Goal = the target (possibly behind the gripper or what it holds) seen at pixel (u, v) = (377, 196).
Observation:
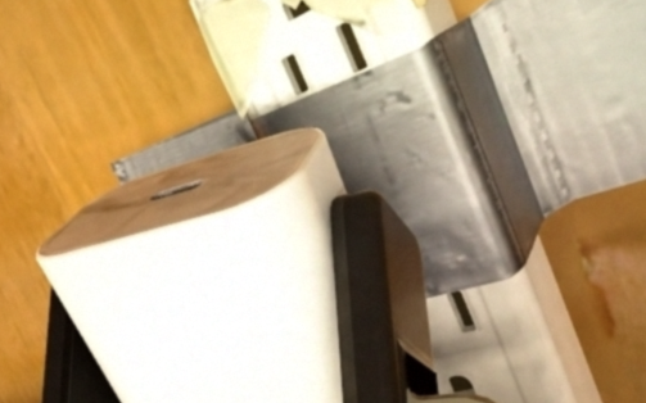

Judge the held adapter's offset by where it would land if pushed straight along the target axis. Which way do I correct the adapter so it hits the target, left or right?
right
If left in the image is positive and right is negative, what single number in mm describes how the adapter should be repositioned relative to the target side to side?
-10.3 mm
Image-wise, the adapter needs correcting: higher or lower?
Higher
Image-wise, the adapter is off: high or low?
Low
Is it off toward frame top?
No
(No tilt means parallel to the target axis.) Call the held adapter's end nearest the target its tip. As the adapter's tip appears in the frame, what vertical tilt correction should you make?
Tip tilted down
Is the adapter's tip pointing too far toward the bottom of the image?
No
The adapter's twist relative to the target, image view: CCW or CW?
CW
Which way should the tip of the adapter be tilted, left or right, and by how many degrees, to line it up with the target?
Right, 7 degrees
